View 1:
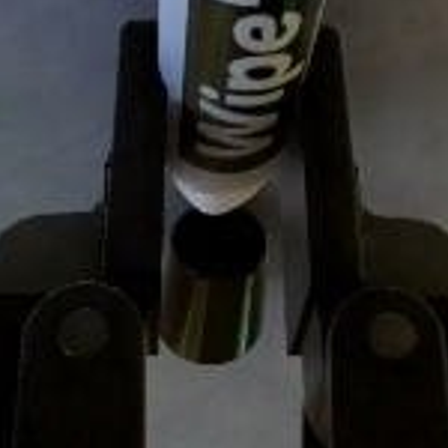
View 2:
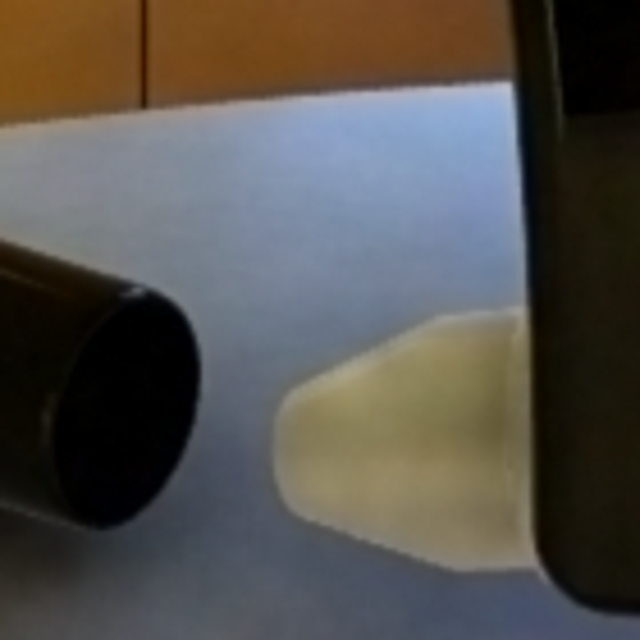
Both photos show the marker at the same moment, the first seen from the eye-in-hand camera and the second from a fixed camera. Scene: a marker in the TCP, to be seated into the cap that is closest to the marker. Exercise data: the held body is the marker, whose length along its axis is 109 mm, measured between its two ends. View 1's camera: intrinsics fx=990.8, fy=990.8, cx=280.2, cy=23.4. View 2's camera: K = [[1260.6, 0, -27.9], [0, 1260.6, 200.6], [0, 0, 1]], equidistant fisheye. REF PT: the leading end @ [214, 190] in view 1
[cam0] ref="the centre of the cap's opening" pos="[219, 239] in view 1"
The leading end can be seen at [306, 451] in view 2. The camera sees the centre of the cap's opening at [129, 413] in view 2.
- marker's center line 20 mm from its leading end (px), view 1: [222, 132]
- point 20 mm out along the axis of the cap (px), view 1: [231, 157]
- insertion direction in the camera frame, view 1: [-0.13, 0.77, 0.63]
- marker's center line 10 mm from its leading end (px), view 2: [456, 442]
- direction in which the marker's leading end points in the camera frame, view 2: [-0.70, 0.16, 0.69]
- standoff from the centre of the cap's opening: 12.4 mm
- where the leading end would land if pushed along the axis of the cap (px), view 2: [147, 405]
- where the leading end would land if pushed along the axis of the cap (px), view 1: [208, 239]
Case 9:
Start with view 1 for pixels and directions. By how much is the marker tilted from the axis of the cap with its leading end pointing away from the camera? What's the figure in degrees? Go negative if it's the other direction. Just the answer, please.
17
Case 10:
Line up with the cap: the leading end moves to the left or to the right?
right
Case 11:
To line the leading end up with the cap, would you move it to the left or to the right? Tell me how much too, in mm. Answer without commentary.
right, 1.8 mm
